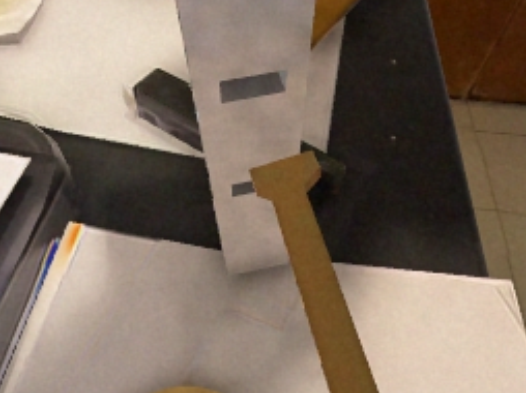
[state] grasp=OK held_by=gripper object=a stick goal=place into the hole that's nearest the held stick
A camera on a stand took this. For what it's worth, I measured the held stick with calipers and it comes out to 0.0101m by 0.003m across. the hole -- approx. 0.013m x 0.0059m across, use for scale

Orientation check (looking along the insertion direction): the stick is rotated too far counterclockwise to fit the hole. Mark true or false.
True
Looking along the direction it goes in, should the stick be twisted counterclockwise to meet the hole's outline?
No.
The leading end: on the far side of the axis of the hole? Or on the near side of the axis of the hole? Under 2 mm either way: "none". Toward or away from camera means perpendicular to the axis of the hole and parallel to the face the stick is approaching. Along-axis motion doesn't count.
near side
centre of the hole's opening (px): (253, 86)
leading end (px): (281, 164)
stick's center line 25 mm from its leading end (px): (339, 336)
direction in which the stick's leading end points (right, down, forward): [-0.22, -0.77, 0.60]
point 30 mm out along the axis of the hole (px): (298, 228)
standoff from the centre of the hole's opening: 21 mm
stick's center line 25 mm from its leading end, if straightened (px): (336, 336)
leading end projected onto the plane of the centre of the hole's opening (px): (251, 69)
